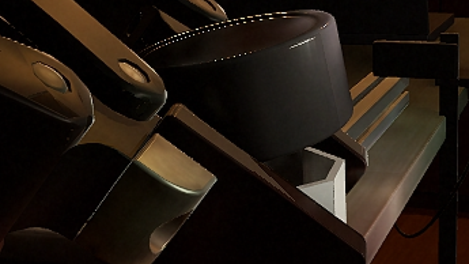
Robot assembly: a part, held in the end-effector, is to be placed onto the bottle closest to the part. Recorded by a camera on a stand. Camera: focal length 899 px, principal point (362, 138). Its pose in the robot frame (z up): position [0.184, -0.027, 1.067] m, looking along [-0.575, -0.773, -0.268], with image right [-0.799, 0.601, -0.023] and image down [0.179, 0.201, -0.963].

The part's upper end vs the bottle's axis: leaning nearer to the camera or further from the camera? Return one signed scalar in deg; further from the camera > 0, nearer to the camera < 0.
-2

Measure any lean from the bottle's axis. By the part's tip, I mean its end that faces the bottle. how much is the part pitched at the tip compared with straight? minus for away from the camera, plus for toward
-2°

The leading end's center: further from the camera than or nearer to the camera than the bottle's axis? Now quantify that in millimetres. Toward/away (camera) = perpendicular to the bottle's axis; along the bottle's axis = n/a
further, 2.7 mm

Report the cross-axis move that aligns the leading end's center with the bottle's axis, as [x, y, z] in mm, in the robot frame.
[1.1, 2.4, 0.0]
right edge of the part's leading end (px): (354, 109)

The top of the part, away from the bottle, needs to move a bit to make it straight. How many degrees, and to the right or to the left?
11° to the right

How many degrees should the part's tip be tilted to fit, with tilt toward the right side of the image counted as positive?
-11°
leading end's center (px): (253, 133)

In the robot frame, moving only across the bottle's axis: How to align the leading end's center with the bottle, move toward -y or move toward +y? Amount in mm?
+y, 2.4 mm

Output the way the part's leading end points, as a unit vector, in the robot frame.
[-0.18, 0.06, -0.98]
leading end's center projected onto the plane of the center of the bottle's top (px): (255, 163)
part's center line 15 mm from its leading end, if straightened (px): (248, 46)
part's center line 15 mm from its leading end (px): (231, 49)

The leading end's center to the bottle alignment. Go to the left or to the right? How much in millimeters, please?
right, 0.2 mm
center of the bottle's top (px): (256, 168)
